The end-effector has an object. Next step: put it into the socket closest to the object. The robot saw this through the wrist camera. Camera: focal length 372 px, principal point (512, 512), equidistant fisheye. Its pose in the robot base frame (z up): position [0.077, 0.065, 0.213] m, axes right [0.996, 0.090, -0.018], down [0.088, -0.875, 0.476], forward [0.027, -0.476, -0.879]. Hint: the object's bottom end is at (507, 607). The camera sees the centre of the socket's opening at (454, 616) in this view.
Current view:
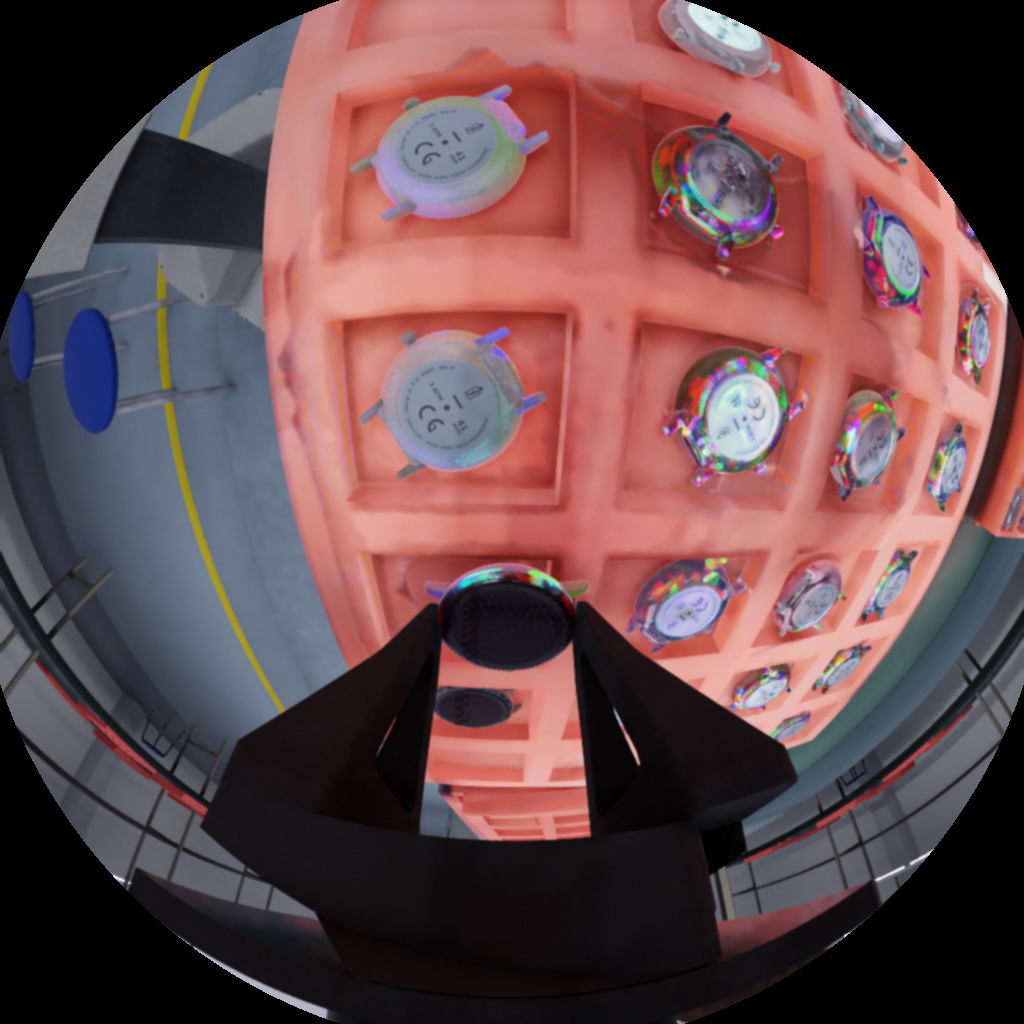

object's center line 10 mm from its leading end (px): (506, 629)
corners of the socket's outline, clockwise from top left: (354, 551), (552, 559), (540, 665), (383, 655)
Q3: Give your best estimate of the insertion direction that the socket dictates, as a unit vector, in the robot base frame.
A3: [0.00, 0.00, -1.00]
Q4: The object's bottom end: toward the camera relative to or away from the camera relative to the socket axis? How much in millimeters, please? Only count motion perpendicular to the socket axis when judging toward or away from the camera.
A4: toward, 19 mm
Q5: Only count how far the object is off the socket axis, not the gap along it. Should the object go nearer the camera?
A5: No
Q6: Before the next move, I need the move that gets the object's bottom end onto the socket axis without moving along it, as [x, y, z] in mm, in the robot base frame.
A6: [-18.7, -17.8, 0.0]
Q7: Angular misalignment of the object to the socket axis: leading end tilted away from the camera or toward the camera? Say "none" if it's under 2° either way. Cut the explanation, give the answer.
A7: none
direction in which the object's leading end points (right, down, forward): [0.02, -0.46, 0.89]
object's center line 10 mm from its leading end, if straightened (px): (506, 629)
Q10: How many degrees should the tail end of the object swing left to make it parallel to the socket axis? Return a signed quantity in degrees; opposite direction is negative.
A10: 0
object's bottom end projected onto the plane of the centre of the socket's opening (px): (508, 585)
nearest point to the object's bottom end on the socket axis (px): (450, 638)
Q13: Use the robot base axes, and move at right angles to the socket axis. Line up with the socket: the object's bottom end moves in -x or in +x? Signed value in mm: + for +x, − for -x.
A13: -19
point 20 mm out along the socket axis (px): (446, 657)
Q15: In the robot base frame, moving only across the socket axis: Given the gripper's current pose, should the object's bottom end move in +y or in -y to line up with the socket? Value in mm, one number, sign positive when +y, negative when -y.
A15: -18
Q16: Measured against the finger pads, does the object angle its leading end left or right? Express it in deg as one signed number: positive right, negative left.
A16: +1
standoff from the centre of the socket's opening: 11 mm
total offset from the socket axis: 26 mm
